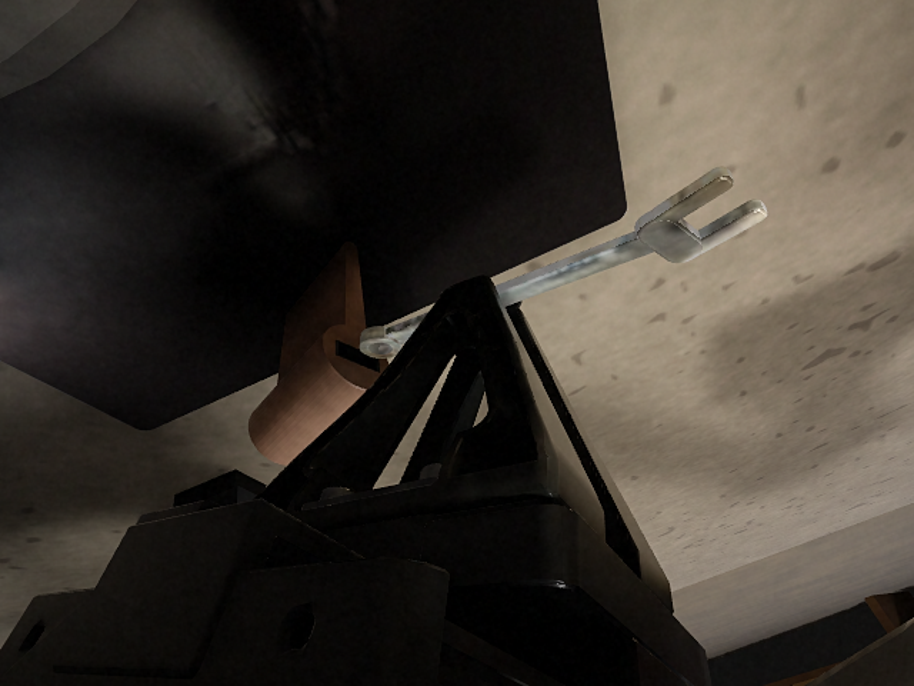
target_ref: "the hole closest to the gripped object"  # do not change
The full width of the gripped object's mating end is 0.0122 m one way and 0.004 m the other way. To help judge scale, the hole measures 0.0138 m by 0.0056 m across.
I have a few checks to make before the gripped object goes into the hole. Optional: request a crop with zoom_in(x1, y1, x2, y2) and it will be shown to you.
zoom_in(290, 270, 440, 420)
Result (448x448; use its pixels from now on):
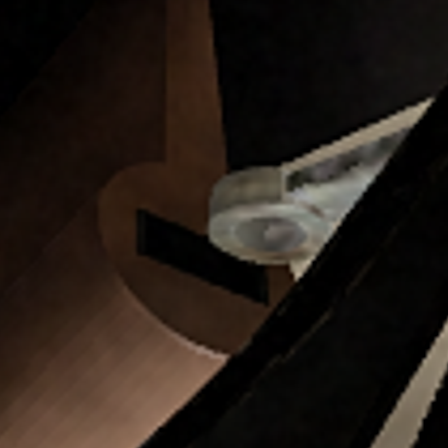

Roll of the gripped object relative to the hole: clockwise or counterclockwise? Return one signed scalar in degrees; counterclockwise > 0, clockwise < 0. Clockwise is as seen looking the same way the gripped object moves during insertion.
4

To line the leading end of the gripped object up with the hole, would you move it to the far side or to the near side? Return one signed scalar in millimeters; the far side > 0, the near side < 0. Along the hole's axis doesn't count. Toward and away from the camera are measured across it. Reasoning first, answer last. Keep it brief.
Leading end at (225, 234), hole at (203, 257)
Gap along the axis ≈ 4.0 mm
Pushed straight in, it lands at (203, 257)
Its miss has a component of 0.1 px to the far side
Scale that way ≈ 5.84 px/mm
Offset = 0.1 / 5.84 = 0.0 mm
So: 0.0

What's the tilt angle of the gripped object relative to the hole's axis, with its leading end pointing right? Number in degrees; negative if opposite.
-19

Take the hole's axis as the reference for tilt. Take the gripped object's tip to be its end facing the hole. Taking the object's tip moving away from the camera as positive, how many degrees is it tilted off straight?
5°

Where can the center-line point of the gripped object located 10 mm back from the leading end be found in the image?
(300, 206)

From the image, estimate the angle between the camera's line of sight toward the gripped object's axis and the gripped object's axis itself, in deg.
52

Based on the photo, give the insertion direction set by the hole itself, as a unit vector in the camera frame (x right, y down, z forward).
[-0.66, 0.59, 0.47]

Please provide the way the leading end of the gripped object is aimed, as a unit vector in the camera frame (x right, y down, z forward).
[-0.83, 0.29, 0.48]

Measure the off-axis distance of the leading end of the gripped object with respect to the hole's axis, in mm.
0.0
